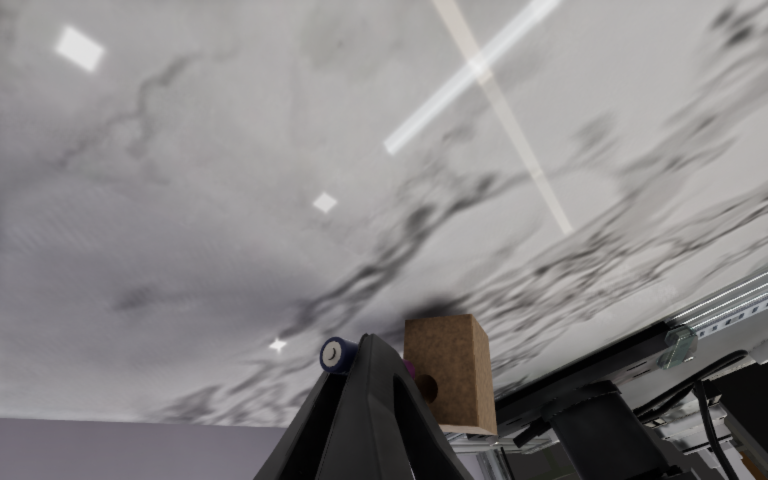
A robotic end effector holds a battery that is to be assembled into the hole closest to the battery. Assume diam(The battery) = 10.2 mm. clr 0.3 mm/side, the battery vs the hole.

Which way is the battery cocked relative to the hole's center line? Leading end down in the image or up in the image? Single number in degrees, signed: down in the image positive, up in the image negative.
-7
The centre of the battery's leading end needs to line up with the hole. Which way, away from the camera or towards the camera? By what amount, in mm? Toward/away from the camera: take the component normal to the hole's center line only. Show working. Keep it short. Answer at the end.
Leading end at (404, 373), hole at (424, 389)
Gap along the axis ≈ 2.7 mm
Pushed straight in, it lands at (407, 375)
Its miss has a component of 20.9 px away from the camera
Scale that way ≈ 2.43 px/mm
Offset = 20.9 / 2.43 = 8.6 mm
Answer: Towards, 8.6 mm
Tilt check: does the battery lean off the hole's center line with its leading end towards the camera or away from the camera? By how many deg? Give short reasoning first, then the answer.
If it were straight, the battery would be seen about 28° from end-on
It's seen about 31° from end-on
Its tail end leans 31 - 28 = 3° away from the camera, so its leading end points towards the camera
Answer: Towards, 3°
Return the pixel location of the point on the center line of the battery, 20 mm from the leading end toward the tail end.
(375, 365)
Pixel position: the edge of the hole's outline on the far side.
(412, 383)
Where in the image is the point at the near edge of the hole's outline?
(436, 396)
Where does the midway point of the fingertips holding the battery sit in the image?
(364, 355)
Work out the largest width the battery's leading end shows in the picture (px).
28 px
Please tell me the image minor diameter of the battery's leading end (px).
23 px
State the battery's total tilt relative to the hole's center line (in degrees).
7°
